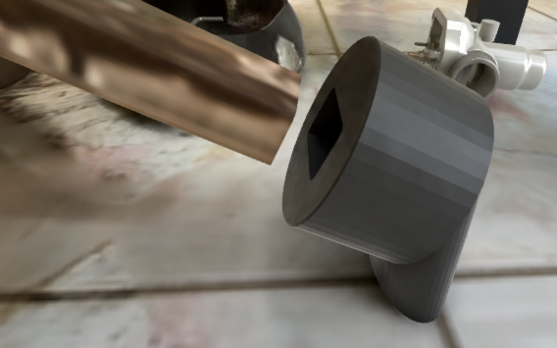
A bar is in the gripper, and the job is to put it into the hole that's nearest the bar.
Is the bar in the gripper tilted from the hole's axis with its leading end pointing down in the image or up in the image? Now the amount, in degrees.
0 degrees
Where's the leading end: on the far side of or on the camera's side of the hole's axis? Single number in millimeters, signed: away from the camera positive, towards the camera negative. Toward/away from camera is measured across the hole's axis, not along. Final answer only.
2.0
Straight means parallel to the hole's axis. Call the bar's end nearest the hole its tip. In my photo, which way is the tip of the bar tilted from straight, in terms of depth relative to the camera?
Toward the camera
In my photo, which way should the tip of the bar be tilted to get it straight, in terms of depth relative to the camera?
Away from the camera
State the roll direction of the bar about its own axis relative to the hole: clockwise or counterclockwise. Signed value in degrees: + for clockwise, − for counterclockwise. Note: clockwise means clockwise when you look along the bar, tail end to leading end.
2
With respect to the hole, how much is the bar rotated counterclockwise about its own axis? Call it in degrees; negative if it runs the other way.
-2
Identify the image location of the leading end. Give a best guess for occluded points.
(286,118)
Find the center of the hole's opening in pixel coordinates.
(322,131)
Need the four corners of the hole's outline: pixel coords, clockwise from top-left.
(334,84), (343,129), (310,184), (306,133)
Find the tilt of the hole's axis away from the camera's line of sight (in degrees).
75 degrees
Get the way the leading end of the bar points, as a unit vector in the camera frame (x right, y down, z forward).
[0.90, 0.37, 0.23]
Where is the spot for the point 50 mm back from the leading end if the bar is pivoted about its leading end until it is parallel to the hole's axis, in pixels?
(144,55)
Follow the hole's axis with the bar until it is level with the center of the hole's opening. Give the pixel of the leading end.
(320,132)
